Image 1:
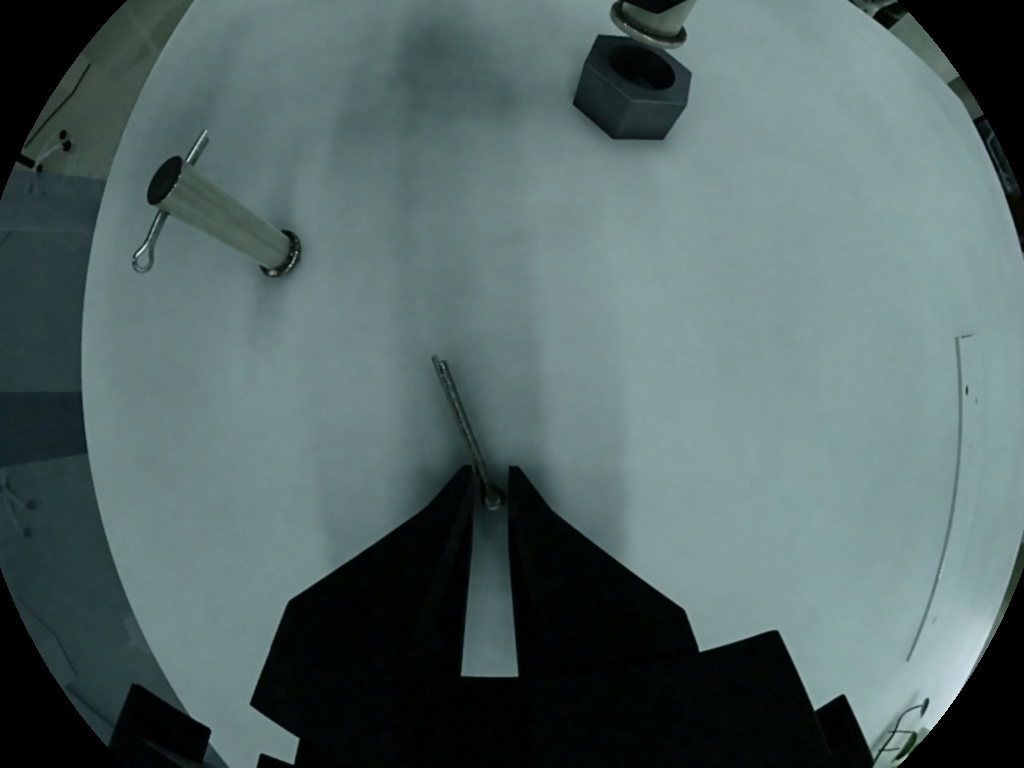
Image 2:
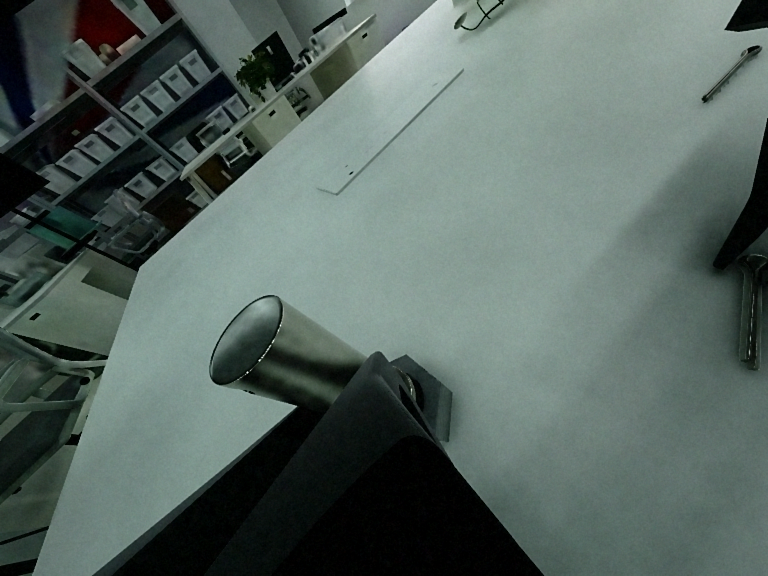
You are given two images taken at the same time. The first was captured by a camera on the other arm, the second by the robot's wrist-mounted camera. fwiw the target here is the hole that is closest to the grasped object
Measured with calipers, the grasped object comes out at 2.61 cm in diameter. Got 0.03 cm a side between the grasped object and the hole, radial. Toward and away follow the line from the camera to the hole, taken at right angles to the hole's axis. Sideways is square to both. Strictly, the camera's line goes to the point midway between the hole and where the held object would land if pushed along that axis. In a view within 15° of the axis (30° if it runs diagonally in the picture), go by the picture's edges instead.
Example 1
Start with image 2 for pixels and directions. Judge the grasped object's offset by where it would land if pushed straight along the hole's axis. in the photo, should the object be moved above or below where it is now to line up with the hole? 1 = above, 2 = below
1

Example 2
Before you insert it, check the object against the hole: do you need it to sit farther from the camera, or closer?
Farther

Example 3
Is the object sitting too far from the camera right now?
No
